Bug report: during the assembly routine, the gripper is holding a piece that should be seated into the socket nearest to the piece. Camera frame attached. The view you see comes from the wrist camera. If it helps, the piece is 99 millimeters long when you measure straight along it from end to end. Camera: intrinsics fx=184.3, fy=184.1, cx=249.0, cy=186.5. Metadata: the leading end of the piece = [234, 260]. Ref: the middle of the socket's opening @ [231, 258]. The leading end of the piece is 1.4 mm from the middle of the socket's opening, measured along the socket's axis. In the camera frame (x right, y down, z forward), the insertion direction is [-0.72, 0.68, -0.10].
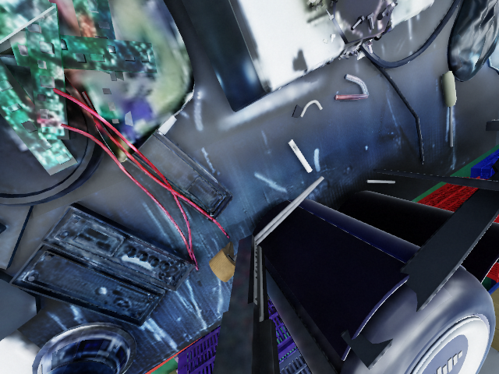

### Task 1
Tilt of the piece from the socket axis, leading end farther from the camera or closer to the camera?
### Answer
farther
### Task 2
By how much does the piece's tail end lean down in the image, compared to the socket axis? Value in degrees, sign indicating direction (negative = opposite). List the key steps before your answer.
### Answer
Leading end at [234, 260]
50 mm back along its center line: [279, 218]
If it were straight, that would be at [278, 217]
The difference has a component of 1.1 px down in the image
At about 1.24 px/mm, that's 1.1 / 1.24 = 0.9 mm
Its tail end leans asin(0.9 / 50) = 1° that way, so its leading end points up in the image
Answer: 1
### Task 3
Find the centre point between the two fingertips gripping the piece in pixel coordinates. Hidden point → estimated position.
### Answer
[251, 245]
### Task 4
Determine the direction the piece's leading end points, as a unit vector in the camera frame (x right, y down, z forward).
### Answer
[-0.73, 0.69, -0.02]
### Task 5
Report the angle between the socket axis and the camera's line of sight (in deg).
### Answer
77
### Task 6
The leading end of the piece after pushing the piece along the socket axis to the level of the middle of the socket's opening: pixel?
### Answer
[233, 261]
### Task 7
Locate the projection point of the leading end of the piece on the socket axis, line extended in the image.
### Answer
[232, 256]
